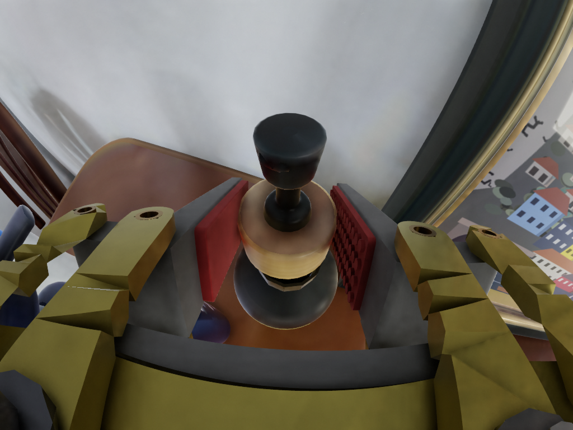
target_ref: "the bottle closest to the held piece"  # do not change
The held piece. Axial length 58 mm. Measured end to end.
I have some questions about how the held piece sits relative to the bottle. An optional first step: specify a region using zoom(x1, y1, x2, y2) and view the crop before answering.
zoom(150, 80, 420, 350)
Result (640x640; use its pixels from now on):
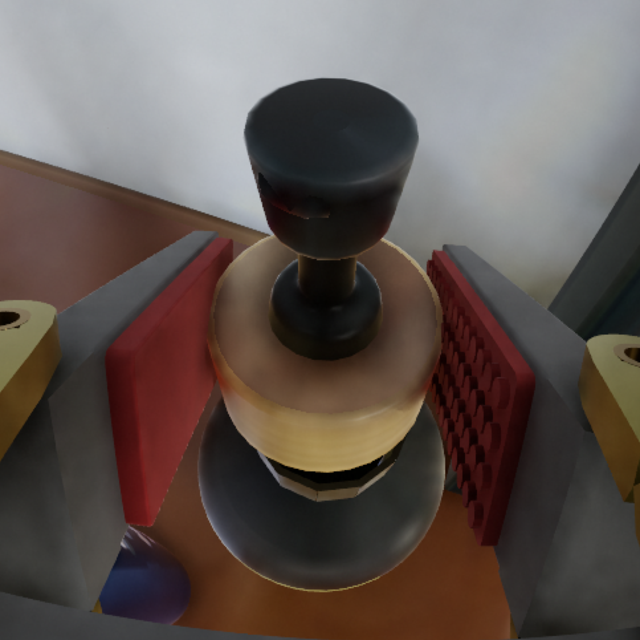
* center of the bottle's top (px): (330, 409)
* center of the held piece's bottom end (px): (323, 378)
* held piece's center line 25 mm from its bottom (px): (326, 299)
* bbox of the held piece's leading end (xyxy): [223, 296, 423, 474]
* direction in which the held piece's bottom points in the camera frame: [-0.02, 0.55, 0.83]
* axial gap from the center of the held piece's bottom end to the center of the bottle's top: 6.4 mm
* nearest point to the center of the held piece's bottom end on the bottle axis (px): (331, 400)
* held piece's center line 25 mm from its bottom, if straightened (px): (328, 325)
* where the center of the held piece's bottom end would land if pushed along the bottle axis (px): (322, 388)

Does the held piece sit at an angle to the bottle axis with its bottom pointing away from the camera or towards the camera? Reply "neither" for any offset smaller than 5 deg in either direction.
towards

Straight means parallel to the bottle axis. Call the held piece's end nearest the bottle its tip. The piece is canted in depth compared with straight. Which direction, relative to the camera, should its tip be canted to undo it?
Away from the camera

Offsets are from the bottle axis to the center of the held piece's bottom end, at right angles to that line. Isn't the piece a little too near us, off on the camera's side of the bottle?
No

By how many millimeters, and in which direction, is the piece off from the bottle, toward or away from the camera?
4.0 mm away from the camera

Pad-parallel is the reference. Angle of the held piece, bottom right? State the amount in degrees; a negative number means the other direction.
0

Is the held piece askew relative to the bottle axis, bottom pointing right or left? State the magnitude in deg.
2 deg right

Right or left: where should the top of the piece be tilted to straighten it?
right
